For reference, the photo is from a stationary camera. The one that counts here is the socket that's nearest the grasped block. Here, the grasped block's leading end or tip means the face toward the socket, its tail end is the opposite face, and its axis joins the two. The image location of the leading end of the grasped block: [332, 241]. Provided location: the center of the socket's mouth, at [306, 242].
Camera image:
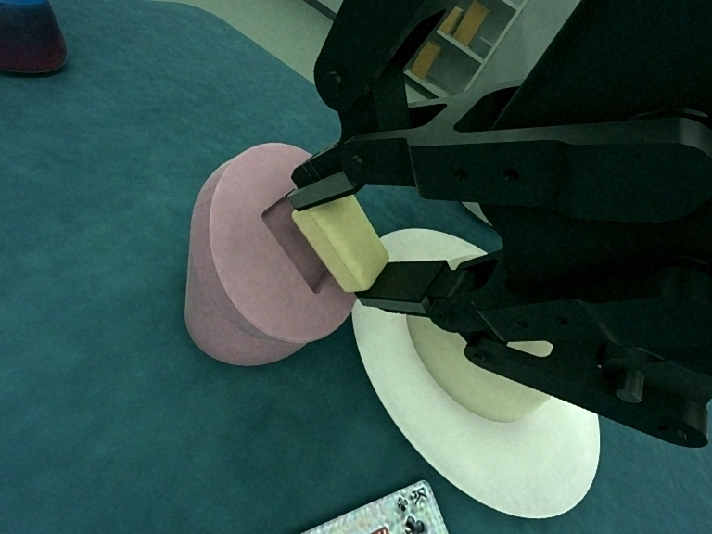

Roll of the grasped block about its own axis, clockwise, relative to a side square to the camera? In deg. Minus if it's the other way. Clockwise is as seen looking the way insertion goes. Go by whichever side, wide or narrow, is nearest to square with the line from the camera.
-26

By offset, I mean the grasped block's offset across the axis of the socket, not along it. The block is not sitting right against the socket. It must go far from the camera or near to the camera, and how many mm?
Near to the camera, by 1.1 mm.

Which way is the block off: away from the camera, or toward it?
away

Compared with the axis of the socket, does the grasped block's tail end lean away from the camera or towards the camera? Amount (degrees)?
Towards, 4°

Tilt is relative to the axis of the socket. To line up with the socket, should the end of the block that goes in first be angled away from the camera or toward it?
toward

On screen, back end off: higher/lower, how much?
Higher, 2°

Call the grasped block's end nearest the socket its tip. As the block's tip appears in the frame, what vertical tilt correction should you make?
Tip tilted up

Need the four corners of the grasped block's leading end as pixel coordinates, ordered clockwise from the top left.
[287, 215], [319, 186], [367, 261], [344, 295]

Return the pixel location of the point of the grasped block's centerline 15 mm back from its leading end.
[357, 234]

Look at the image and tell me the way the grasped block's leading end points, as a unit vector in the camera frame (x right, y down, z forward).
[-0.73, 0.13, 0.67]

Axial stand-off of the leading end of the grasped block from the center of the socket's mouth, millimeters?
14.5 mm

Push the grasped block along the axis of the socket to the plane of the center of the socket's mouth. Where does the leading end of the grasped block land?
[309, 246]

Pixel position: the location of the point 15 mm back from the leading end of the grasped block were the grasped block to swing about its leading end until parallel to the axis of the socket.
[359, 235]

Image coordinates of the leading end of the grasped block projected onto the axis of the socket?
[329, 236]
